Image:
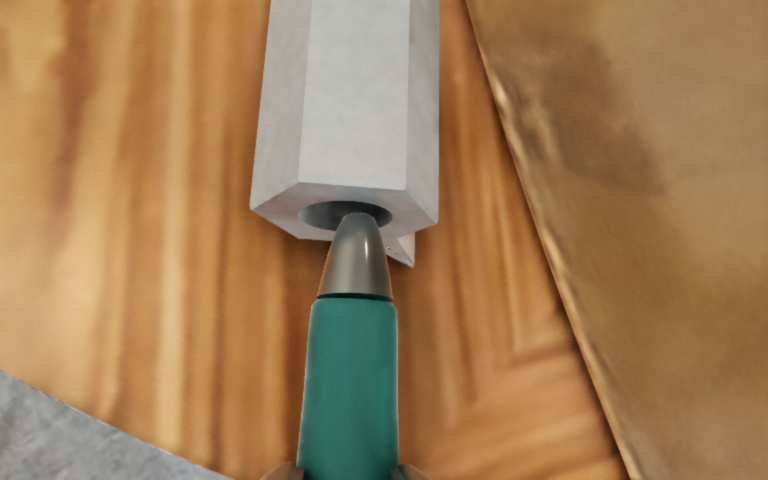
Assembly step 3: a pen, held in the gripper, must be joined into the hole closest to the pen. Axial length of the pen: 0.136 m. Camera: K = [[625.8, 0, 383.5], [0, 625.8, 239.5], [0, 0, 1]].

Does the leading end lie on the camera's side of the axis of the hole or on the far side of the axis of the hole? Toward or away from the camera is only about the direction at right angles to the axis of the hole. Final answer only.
Camera's side
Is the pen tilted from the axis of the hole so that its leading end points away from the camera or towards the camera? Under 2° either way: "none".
Towards
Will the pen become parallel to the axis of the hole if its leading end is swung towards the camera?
No
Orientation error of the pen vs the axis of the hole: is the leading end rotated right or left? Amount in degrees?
0°
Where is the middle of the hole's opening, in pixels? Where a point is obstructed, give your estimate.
(345, 217)
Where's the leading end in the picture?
(358, 215)
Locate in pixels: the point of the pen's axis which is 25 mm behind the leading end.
(349, 434)
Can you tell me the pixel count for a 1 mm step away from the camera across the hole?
2.7
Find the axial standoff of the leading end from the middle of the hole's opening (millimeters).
1.2 mm
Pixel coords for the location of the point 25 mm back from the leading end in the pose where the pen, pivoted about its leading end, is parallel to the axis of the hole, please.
(348, 434)
